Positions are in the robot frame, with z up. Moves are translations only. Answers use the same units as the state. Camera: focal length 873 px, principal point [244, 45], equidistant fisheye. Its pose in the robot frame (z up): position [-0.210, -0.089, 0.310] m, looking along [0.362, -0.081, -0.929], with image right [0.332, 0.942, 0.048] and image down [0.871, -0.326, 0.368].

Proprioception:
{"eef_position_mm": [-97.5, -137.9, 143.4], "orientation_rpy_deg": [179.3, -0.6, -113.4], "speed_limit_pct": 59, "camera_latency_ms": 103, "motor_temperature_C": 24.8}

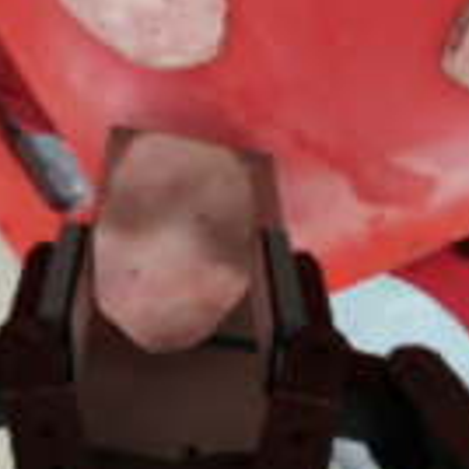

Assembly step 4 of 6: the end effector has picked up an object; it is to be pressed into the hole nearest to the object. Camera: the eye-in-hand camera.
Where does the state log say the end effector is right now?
[-97.5, -137.9, 143.4]

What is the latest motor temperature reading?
24.8 C
